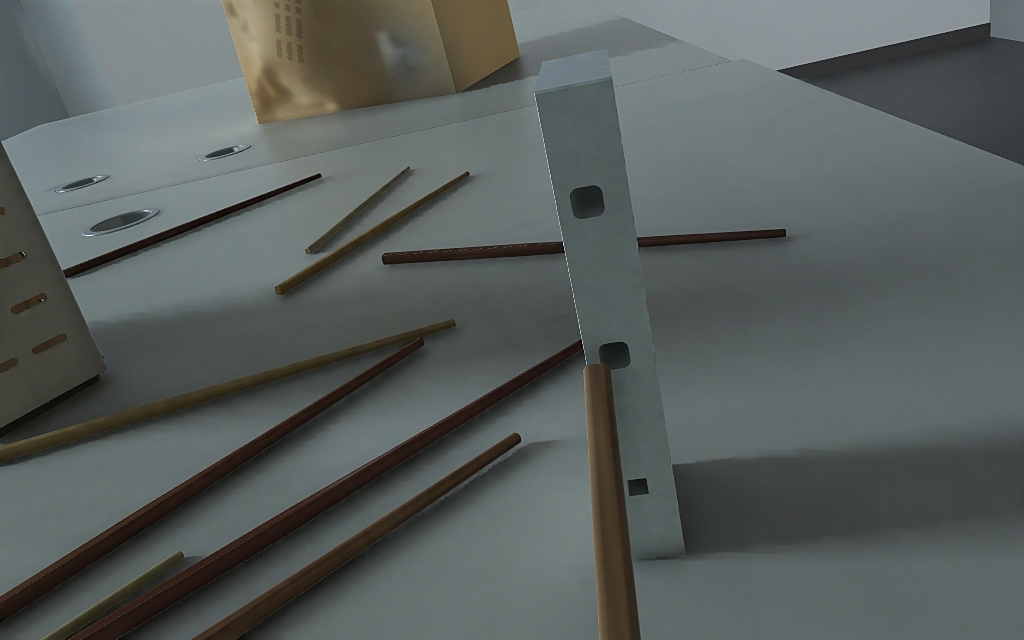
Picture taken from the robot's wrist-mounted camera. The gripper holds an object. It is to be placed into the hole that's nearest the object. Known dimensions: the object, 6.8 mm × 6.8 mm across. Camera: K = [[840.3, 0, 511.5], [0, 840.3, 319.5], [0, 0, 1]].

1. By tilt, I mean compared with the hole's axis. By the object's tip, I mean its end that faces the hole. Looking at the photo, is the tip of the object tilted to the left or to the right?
To the left.
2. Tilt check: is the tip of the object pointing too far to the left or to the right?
left
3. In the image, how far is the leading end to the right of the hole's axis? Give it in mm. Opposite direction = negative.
-4.5
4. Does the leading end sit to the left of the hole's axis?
Yes
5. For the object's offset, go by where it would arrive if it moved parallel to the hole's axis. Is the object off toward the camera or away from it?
toward
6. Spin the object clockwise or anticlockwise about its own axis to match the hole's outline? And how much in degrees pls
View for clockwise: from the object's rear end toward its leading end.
2° anticlockwise
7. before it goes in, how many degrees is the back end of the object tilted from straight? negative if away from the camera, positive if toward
-4°
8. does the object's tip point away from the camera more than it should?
no
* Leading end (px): [597, 373]
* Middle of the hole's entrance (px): [614, 355]
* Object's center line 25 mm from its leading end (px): [602, 434]
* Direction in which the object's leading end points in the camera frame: [0.04, -0.49, 0.87]
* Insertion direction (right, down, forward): [0.08, -0.43, 0.90]
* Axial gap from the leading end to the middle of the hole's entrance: 11.6 mm
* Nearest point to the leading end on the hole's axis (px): [616, 377]
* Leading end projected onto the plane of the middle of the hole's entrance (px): [596, 352]
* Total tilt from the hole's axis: 4°
